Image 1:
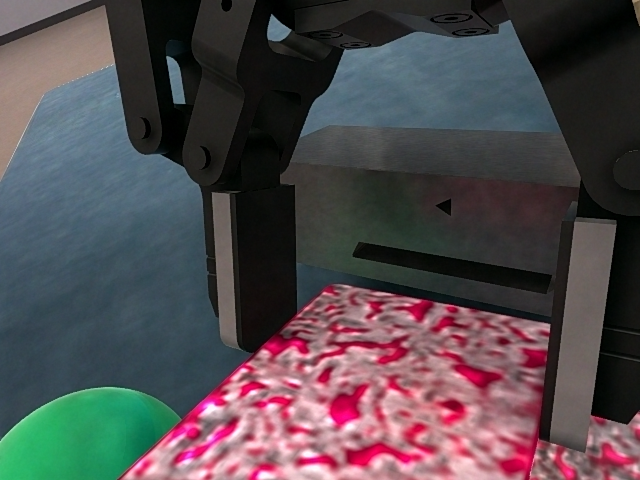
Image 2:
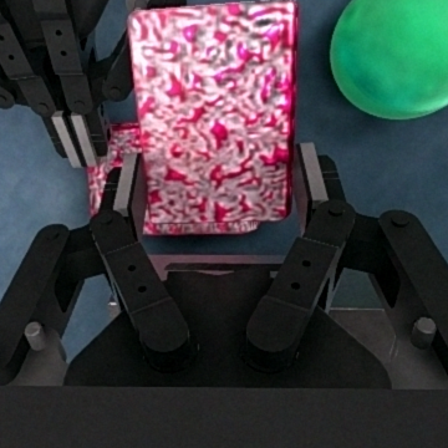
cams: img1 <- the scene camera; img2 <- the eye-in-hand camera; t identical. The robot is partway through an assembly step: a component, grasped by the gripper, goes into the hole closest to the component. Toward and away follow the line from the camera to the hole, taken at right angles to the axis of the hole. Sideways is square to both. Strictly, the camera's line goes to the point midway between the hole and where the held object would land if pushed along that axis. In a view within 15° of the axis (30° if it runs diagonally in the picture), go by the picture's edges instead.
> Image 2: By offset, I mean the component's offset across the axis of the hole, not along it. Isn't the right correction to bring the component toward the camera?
No

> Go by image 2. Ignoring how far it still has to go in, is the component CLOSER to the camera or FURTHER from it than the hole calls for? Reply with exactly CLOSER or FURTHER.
CLOSER

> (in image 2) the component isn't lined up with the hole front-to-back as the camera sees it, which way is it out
forward, toward the camera

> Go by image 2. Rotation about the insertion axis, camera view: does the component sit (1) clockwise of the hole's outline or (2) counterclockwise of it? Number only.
2

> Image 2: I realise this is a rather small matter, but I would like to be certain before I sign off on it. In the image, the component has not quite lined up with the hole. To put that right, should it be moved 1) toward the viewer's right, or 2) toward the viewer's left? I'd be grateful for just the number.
1

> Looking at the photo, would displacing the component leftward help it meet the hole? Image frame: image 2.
No
